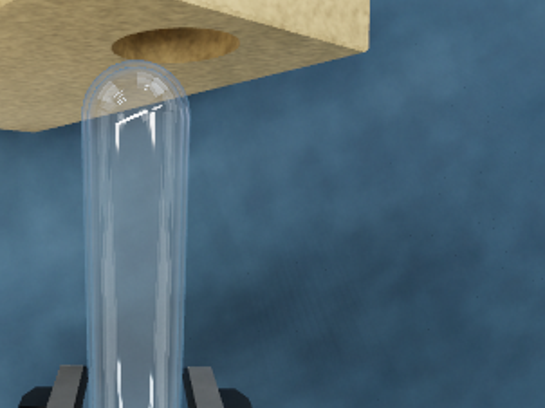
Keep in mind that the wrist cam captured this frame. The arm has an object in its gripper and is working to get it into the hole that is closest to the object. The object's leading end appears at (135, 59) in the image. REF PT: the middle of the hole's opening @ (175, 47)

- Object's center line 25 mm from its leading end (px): (135, 203)
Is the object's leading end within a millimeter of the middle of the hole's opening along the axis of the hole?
Yes
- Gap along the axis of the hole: 0.9 mm
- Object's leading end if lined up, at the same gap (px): (175, 52)
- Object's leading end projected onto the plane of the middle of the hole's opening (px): (135, 54)
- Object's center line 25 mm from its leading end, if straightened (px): (137, 207)
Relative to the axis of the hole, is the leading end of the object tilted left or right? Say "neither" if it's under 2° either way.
neither
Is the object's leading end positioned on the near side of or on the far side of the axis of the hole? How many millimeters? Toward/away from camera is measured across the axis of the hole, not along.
3.8 mm to the far side
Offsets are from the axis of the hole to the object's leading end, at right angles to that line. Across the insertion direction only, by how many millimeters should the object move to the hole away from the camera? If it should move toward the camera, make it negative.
-3.8 mm
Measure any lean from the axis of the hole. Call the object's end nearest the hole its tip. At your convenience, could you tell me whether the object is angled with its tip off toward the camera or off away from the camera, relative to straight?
Toward
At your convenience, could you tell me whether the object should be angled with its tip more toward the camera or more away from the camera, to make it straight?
Away
